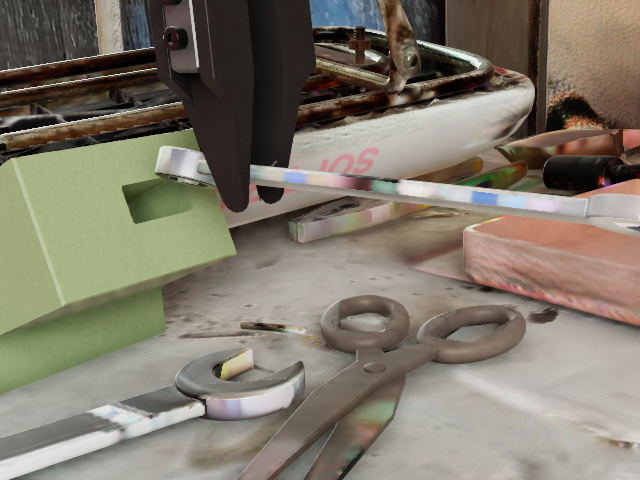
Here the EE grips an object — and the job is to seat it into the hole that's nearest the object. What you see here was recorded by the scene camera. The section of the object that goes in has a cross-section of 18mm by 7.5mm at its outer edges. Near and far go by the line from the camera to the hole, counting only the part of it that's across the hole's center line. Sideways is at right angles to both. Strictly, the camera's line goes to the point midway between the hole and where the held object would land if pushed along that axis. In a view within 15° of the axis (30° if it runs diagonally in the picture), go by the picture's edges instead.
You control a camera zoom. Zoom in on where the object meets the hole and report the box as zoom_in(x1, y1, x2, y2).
zoom_in(30, 0, 360, 330)
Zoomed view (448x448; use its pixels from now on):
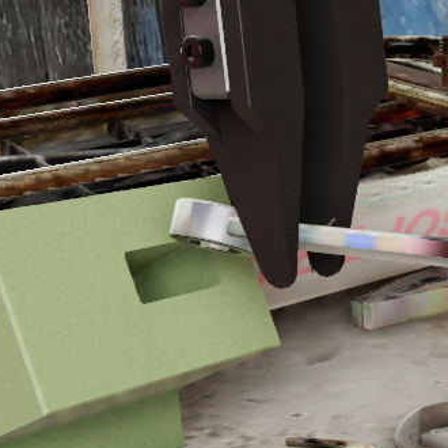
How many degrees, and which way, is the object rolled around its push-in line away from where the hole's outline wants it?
22° clockwise.
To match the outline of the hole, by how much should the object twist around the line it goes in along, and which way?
Anticlockwise, 22°.
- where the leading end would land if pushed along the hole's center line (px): (165, 237)
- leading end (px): (187, 225)
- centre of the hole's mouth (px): (174, 269)
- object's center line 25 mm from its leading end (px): (276, 234)
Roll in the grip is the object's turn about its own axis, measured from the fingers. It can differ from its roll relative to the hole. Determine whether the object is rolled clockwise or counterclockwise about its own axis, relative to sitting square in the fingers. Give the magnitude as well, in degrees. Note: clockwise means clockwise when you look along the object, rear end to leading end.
clockwise, 24°
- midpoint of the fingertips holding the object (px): (298, 288)
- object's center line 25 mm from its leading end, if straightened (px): (262, 181)
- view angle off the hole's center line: 39°
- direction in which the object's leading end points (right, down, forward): [-0.77, -0.12, 0.63]
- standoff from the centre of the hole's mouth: 8.1 mm
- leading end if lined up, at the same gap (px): (197, 256)
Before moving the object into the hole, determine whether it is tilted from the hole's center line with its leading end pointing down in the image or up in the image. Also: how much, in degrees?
up, 23°
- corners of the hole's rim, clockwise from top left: (123, 252), (205, 235), (223, 284), (141, 304)
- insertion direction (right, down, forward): [-0.67, 0.27, 0.69]
